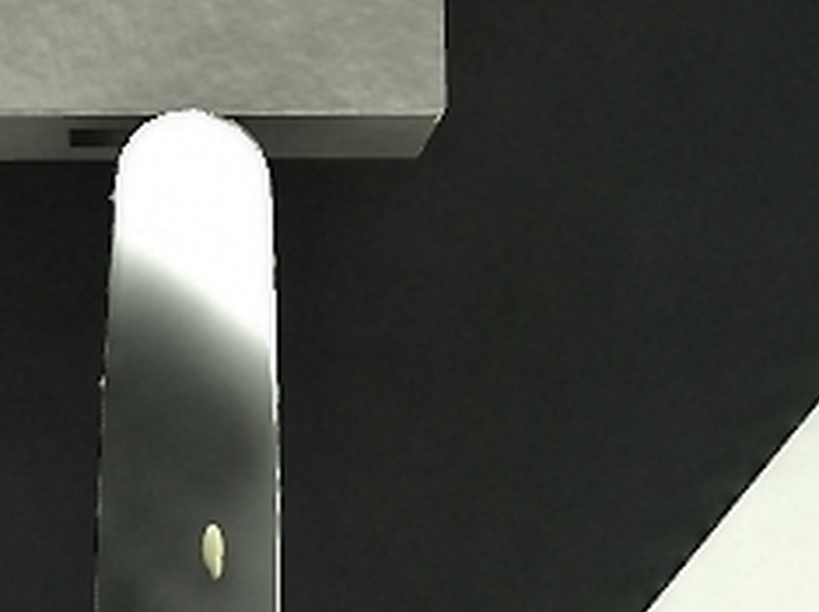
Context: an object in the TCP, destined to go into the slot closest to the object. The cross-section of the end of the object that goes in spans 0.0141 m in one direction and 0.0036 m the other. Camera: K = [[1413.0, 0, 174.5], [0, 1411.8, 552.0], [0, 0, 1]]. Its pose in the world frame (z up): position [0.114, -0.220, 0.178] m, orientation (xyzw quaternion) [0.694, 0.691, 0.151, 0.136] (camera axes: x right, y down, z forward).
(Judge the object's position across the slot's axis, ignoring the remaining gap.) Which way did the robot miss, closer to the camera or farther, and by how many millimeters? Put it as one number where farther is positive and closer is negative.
-7.9 mm
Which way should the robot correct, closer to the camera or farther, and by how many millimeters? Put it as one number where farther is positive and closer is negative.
+7.9 mm
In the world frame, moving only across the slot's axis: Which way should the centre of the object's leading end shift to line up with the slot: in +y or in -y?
-y
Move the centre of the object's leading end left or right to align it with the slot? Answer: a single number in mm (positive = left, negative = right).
2.9
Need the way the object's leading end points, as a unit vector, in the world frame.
[-0.93, 0.02, -0.36]
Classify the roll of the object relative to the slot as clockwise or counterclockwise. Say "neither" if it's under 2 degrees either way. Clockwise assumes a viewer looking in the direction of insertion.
clockwise
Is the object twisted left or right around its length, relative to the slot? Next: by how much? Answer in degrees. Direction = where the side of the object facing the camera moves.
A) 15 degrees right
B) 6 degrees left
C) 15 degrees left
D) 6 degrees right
D
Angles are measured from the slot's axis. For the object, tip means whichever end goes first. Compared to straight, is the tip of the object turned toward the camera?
Yes
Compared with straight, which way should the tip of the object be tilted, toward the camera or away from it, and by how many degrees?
Away from the camera, 6°
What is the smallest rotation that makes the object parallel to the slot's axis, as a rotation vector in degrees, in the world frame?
[0, -6, 1]
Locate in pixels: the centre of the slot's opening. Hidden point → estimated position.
(156, 138)
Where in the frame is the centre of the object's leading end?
(191, 116)
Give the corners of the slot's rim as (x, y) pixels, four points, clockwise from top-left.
(65, 128), (247, 128), (243, 147), (68, 147)
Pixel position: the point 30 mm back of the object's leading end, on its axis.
(188, 496)
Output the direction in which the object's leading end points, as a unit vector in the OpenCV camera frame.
[0.01, -1.00, -0.04]
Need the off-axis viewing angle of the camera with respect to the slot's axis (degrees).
70 degrees
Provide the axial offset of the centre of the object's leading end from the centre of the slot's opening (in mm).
1.2 mm
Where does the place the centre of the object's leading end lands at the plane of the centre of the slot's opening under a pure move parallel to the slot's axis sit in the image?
(191, 102)
